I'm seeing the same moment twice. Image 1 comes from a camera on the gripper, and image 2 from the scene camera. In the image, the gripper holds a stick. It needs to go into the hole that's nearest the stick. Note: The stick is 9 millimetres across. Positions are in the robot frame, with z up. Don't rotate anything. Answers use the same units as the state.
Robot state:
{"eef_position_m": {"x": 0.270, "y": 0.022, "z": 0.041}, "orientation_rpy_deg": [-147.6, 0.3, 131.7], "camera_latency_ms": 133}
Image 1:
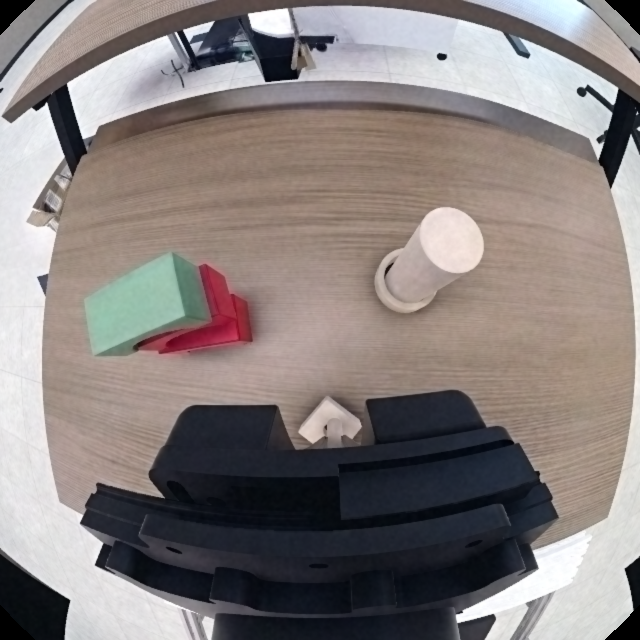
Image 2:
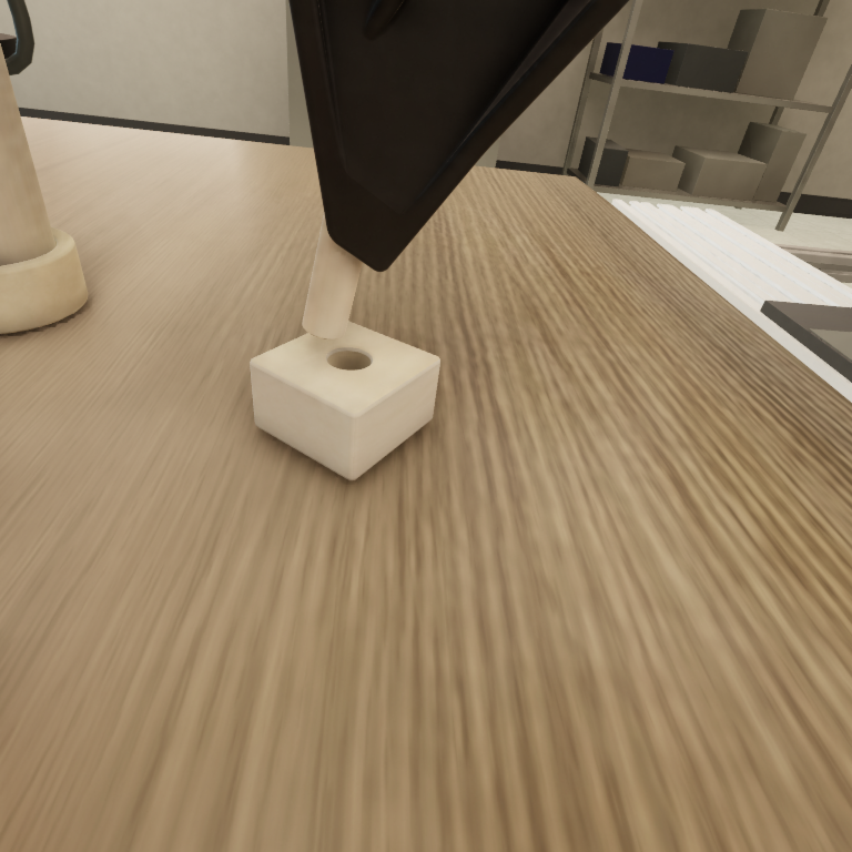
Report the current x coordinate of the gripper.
0.270
